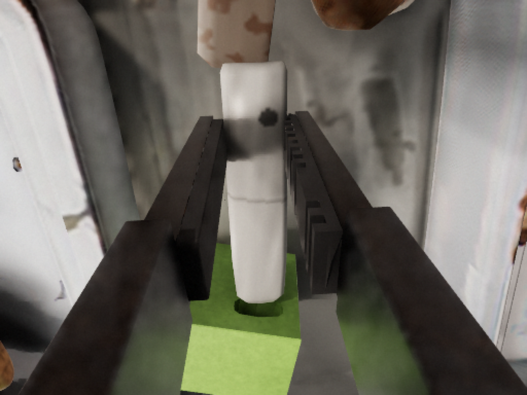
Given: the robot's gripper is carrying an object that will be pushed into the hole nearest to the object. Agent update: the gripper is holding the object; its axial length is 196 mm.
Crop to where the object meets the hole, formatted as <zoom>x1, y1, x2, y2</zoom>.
<zoom>160, 130, 360, 330</zoom>
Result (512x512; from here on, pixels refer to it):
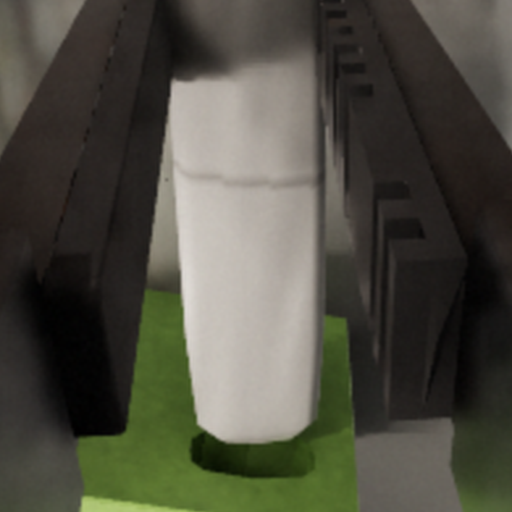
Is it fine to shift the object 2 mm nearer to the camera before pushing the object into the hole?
Not yet. Swing the object's back end 7 degrees to the right and 14 degrees further from the camera, pivoting on its leading end. Then make that move, and guide it straight in.
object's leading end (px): (257, 431)
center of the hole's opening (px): (252, 453)
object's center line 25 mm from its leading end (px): (255, 332)
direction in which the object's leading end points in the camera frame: [0.00, 0.78, 0.63]
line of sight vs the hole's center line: 46 degrees
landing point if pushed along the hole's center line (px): (255, 445)
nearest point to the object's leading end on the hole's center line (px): (255, 439)
